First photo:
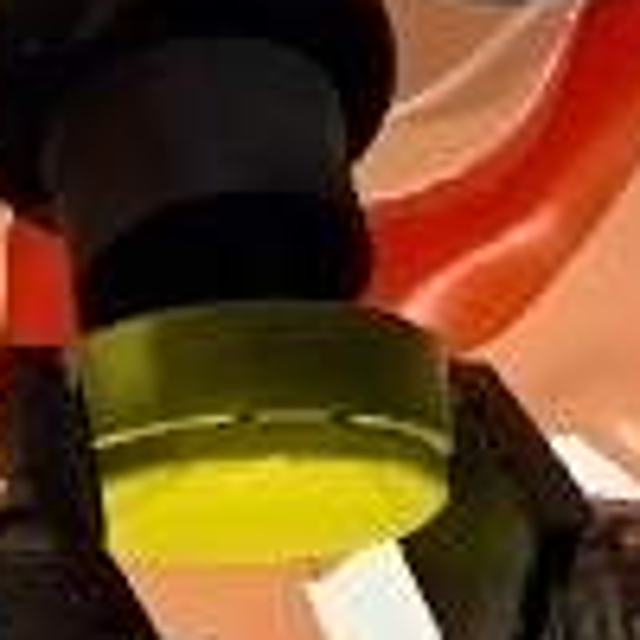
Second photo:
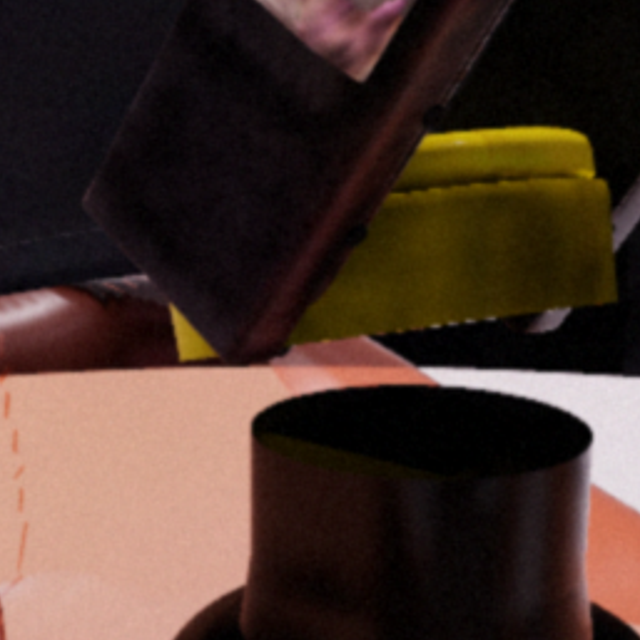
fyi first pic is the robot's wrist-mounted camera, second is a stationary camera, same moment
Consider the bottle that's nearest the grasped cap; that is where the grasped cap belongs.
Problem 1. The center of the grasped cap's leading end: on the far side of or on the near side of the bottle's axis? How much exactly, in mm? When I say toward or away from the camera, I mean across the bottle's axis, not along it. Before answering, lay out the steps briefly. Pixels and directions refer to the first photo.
The first photo: leading end at [247, 373], bottle at [226, 288]
The second photo: leading end at [395, 331], bottle at [418, 427]
Let g be the gap along the axis, d the offset away from the first photo's camera, and s the offset to the right in the first photo
s ≈ 0.2 mm
In the first photo it looks 8.7 mm out along the axis: 0.82 g + 0.57 d = 8.7
In the second photo it looks -2.4 mm across the axis (right is positive): -0.95 d - 0.31 s = -2.4
Solving: g = 8.9 mm, d = 2.5 mm
Final answer: far side, 2.5 mm
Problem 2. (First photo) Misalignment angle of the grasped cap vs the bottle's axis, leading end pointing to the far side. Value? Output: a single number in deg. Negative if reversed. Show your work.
If it were straight, the grasped cap would be seen about 58° from end-on
It's seen about 71° from end-on
Its rear end leans 71 - 58 = 13° to the far side, so its leading end points to the near side
Final answer: -13
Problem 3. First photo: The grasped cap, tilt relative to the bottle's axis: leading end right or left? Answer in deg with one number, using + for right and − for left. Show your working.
Leading end at [247, 373]
10 mm back along its center line: [251, 470]
If it were straight, that would be at [265, 459]
The difference has a component of 16.2 px left
At about 10.29 px/mm, that's 16.2 / 10.29 = 1.6 mm
Its rear end leans asin(1.6 / 10) = 9° that way, so its leading end points right
Final answer: 9
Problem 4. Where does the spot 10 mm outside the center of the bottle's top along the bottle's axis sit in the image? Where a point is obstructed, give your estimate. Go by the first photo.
[244, 370]
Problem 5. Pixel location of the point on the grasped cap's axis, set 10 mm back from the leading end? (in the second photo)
[380, 223]
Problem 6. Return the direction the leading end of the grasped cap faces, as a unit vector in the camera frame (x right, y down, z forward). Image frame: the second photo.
[0.14, 0.99, 0.03]
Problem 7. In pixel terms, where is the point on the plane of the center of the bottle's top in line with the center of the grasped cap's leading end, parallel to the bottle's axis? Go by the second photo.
[393, 424]
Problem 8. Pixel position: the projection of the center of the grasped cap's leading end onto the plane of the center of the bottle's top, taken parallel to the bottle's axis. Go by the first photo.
[231, 301]
